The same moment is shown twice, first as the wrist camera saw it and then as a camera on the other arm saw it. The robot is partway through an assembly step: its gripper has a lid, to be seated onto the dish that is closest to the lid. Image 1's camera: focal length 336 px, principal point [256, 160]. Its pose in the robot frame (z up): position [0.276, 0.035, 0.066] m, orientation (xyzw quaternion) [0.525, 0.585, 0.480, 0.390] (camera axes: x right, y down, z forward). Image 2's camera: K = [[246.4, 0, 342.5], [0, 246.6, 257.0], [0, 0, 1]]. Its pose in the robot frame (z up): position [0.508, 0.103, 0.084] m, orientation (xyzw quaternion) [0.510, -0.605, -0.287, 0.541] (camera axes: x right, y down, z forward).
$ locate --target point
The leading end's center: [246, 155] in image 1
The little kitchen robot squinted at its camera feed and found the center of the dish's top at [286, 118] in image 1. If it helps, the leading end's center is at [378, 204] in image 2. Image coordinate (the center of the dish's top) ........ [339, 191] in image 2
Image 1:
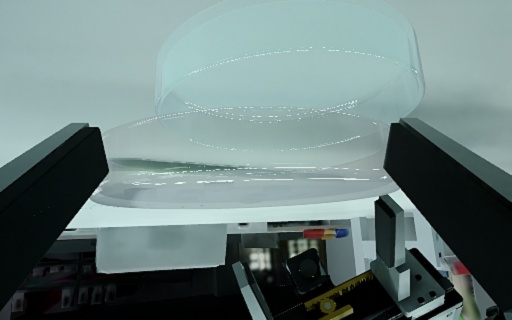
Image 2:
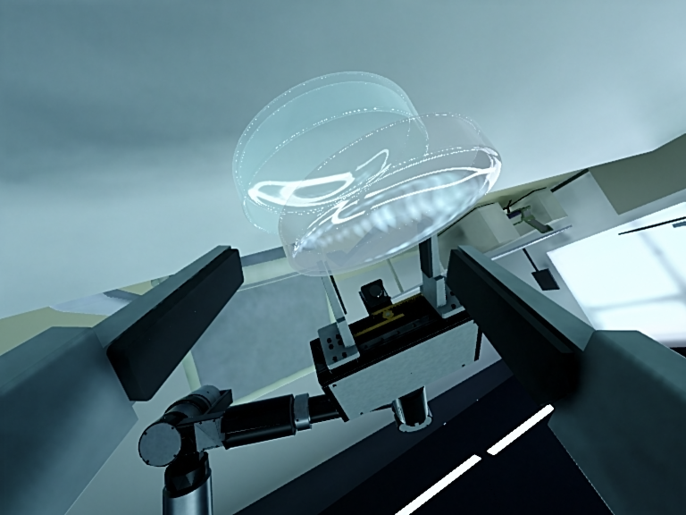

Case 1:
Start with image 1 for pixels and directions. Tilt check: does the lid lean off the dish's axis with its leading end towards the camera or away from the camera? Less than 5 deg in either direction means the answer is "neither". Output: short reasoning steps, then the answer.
Leading end at [246, 155]
10 mm back along its center line: [247, 181]
If it were straight, that would be at [247, 181]
The difference has a component of 0.2 px away from the camera
At about 0.5 px/mm, that's 0.2 / 0.5 = 0.4 mm
Its tail end leans asin(0.4 / 10) = 2° that way, so its leading end points towards the camera
Answer: neither
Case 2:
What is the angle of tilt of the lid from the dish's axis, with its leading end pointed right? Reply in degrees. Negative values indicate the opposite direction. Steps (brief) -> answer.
Leading end at [246, 155]
10 mm back along its center line: [247, 181]
If it were straight, that would be at [247, 181]
The difference has a component of 0.3 px left
At about 2.7 px/mm, that's 0.3 / 2.7 = 0.1 mm
Its tail end leans asin(0.1 / 10) = 1° that way, so its leading end points right
Answer: 1
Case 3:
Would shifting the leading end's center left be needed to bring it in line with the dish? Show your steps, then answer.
Leading end at [246, 155], dish at [286, 118]
Gap along the axis ≈ 13.9 mm
Pushed straight on, it lands at [244, 120]
Its miss has a component of 41.4 px left
Scale that way ≈ 2.58 px/mm
Offset = 41.4 / 2.58 = 16.0 mm
Answer: No
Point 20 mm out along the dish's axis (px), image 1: [290, 169]
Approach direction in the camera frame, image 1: [-0.05, -0.97, 0.23]
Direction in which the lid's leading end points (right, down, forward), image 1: [-0.04, -0.98, 0.19]
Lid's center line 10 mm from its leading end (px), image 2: [386, 220]
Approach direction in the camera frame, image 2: [-0.36, -0.90, 0.25]
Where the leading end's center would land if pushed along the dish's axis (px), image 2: [368, 182]
